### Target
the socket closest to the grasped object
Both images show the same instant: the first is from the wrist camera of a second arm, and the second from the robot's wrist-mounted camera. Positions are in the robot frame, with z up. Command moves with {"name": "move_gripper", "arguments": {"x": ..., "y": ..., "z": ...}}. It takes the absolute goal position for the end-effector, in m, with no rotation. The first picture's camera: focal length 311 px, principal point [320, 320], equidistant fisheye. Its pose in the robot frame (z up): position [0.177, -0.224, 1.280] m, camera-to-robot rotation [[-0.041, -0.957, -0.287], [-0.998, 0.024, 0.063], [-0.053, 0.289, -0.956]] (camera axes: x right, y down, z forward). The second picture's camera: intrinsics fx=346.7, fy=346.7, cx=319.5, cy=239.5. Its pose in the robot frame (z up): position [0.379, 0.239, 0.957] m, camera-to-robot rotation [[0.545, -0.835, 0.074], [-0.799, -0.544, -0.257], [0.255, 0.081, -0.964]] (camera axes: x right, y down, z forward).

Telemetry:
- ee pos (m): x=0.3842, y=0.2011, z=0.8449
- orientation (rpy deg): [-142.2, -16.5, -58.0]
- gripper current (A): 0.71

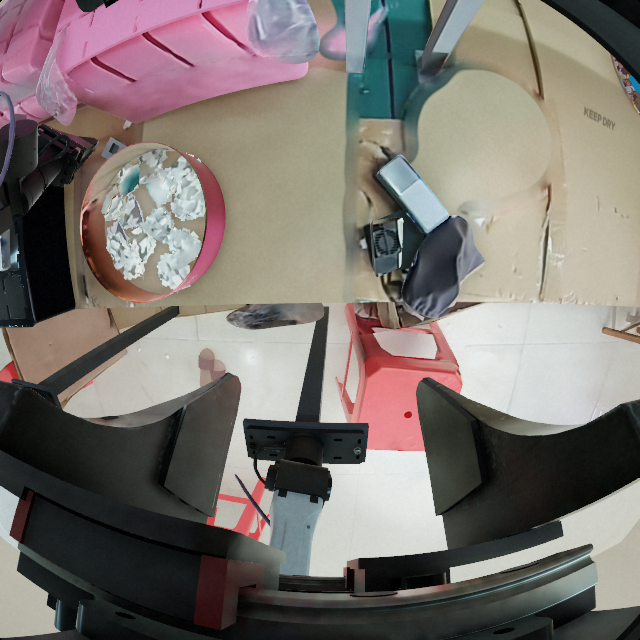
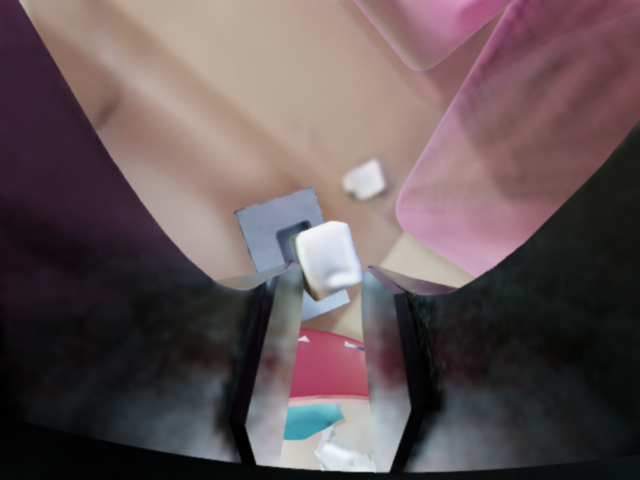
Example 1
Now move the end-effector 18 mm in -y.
{"name": "move_gripper", "arguments": {"x": 0.3842, "y": 0.1831, "z": 0.8449}}
